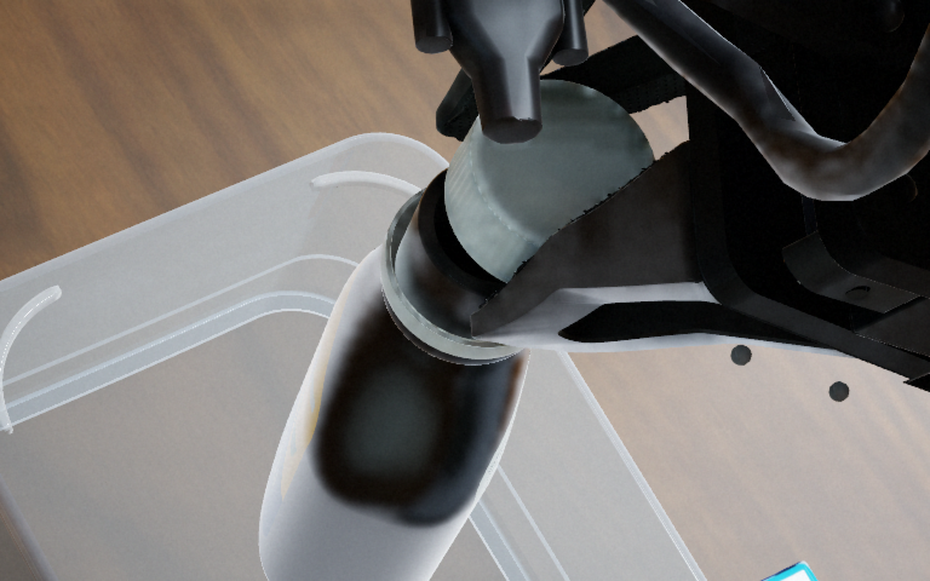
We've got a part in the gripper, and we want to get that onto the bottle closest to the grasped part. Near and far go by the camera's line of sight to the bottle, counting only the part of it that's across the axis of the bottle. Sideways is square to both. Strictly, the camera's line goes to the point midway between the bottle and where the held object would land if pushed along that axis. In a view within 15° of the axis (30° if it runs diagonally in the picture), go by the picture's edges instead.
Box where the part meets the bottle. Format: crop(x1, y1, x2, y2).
crop(270, 50, 680, 460)
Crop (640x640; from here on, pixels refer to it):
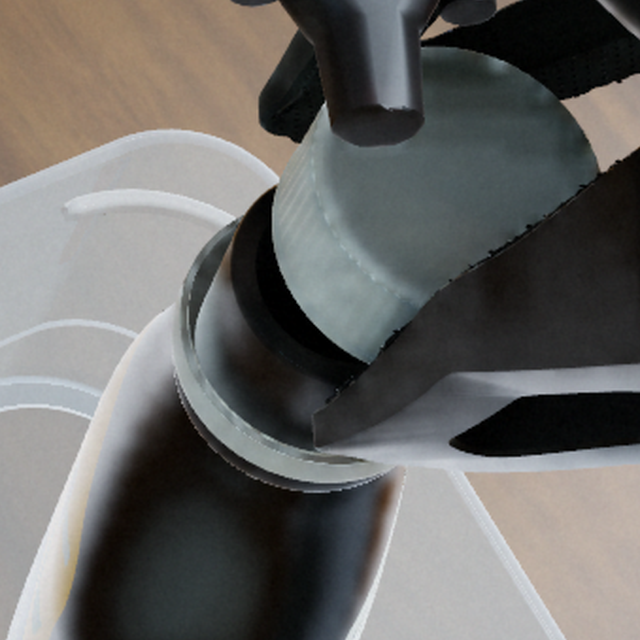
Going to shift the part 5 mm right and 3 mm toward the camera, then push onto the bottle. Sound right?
No. That move goes the wrong way. Swing the part's upper end 2.4° left, pivoting on its bottom. Shift the part 5 mm left and 3 mm toward the camera. Then push it straight on.
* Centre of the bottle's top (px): (352, 274)
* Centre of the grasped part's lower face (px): (420, 242)
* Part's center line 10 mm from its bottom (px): (449, 195)
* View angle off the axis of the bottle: 30.5°
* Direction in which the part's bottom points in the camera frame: [-0.27, 0.43, 0.86]
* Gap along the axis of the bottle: 7 mm
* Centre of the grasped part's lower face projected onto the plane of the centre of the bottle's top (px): (403, 275)
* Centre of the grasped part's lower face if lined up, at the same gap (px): (369, 241)
